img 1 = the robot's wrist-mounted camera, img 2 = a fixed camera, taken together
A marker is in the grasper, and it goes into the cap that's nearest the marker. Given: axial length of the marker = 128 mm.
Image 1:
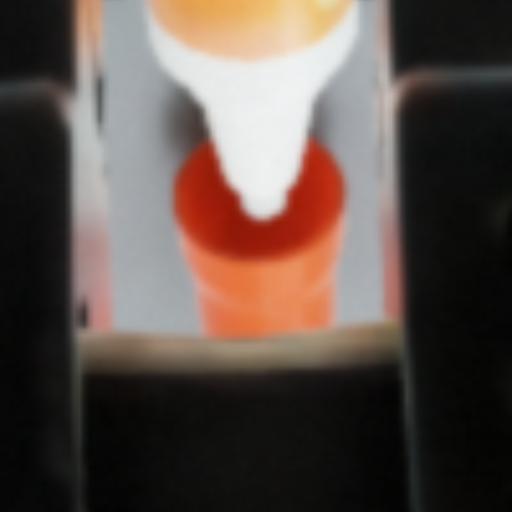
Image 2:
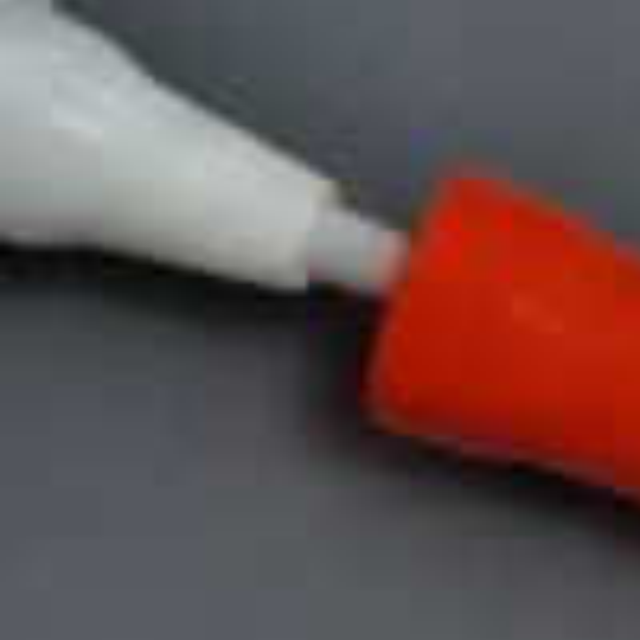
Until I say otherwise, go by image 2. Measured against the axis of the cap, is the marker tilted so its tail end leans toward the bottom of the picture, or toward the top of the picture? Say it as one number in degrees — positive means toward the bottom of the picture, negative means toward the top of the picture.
0
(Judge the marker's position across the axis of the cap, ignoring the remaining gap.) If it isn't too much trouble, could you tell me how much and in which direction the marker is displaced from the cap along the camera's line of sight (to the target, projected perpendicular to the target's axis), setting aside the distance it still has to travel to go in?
2 mm toward the camera
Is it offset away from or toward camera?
Toward
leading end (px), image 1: (263, 205)
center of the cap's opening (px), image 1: (258, 192)
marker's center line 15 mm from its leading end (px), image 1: (257, 91)
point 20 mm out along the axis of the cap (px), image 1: (248, 38)
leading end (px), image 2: (409, 274)
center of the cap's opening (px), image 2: (420, 295)
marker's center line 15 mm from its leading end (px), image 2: (140, 169)
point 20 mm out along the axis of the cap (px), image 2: (63, 158)
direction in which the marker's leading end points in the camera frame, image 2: [0.93, 0.36, 0.06]
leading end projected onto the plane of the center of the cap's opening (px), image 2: (420, 278)
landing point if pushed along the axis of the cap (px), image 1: (264, 210)
